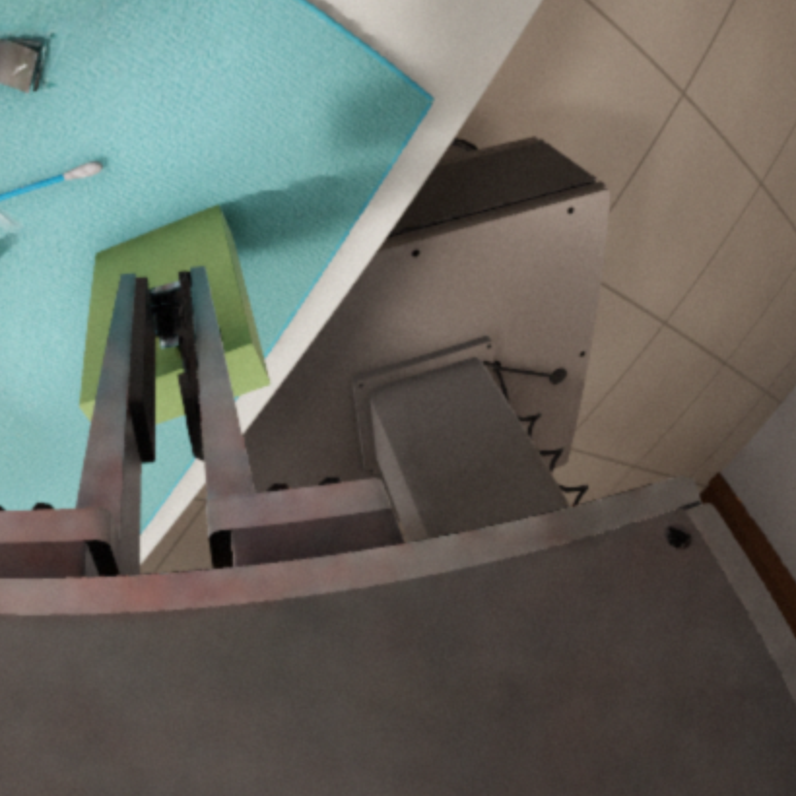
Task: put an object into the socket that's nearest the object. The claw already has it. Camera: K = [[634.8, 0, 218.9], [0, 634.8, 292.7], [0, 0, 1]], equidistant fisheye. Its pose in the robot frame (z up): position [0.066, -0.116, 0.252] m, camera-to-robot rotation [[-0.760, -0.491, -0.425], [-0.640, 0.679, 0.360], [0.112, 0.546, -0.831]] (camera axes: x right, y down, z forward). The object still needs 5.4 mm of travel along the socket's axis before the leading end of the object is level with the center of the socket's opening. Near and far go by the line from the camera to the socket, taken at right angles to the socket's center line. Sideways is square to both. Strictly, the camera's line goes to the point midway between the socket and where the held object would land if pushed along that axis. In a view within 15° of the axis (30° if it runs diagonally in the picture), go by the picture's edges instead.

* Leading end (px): x=174, y=344
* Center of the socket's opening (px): x=198, y=344
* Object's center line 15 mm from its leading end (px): x=161, y=299
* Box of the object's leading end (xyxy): [160, 337, 189, 349]
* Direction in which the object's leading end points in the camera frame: [0.19, 0.81, 0.56]
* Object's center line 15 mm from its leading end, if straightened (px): x=151, y=302
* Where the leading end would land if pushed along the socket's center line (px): x=182, y=358
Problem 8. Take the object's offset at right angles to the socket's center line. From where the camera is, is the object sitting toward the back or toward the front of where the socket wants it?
front
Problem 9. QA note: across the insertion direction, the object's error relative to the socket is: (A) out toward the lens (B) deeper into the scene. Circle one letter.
A
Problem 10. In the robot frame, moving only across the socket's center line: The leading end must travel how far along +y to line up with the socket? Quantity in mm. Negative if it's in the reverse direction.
-4
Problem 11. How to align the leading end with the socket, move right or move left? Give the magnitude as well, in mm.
Right, 6 mm
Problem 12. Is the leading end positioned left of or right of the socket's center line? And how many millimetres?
Left, 6 mm
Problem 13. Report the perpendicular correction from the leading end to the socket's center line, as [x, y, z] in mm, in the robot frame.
[-2.4, -4.4, -3.3]
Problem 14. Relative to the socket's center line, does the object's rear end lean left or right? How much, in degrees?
Right, 10°
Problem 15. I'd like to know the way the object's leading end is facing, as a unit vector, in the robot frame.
[-0.78, 0.63, 0.00]
